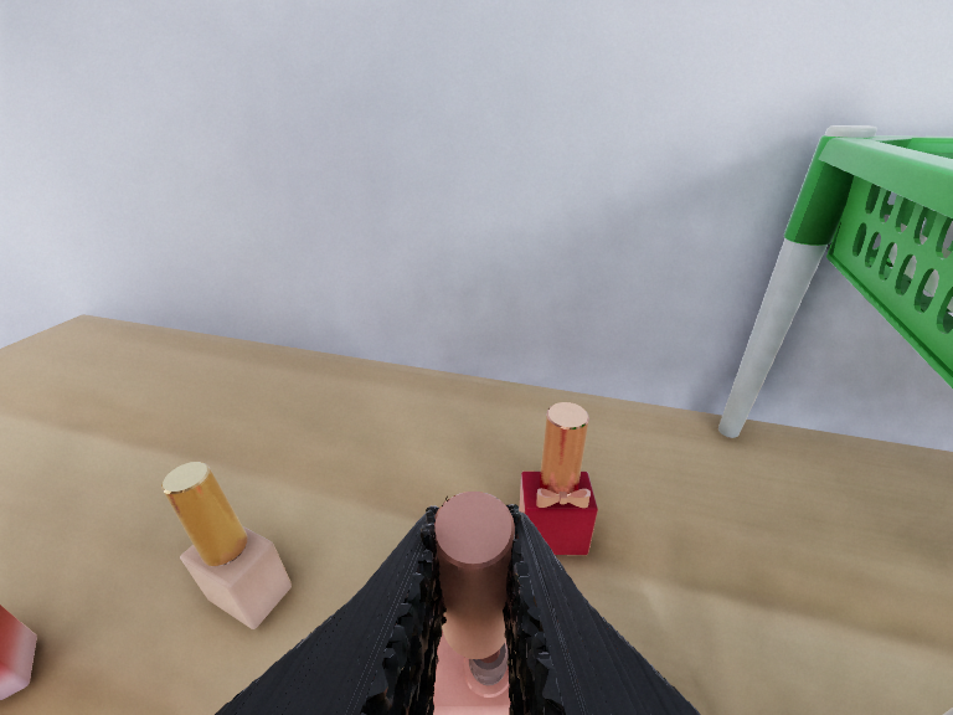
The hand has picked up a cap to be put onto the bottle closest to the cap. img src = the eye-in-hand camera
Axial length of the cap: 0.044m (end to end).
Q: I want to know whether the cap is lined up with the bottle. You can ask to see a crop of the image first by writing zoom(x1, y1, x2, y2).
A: zoom(350, 505, 560, 715)
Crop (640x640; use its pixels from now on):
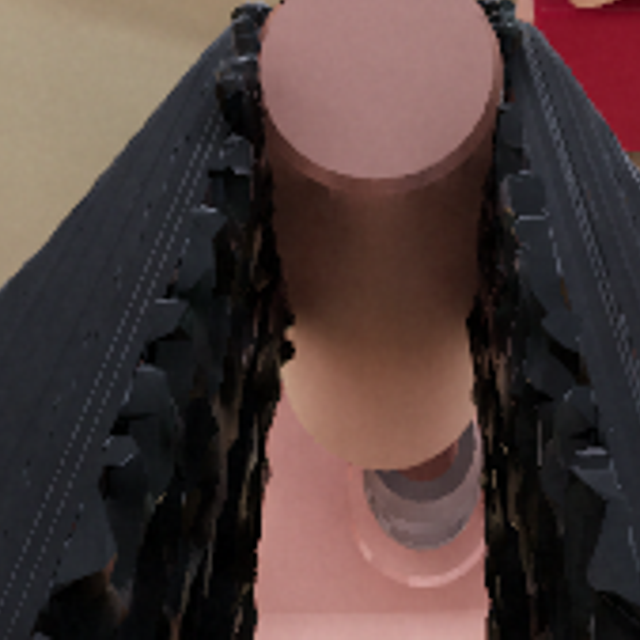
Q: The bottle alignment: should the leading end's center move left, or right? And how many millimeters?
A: 3.0 mm right
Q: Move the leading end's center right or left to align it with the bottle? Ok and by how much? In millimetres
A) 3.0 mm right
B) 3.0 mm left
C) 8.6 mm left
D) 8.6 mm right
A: A
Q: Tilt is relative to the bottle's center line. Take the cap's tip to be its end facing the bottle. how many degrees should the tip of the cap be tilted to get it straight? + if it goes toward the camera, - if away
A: +6°
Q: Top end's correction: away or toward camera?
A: away
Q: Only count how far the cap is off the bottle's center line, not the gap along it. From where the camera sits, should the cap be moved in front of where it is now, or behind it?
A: behind
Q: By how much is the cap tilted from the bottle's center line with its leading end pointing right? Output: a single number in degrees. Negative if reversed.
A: 0
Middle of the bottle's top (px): (421, 439)
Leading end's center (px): (385, 345)
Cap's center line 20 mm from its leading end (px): (382, 236)
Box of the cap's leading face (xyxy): [280, 235, 490, 469]
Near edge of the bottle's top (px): (423, 505)
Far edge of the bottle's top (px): (420, 378)
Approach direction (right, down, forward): [0.02, 0.85, 0.53]
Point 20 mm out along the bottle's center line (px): (421, 326)
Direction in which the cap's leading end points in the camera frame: [0.01, 0.78, 0.62]
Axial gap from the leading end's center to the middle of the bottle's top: 20.5 mm
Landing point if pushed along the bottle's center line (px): (389, 460)
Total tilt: 6 degrees
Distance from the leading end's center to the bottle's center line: 3.4 mm
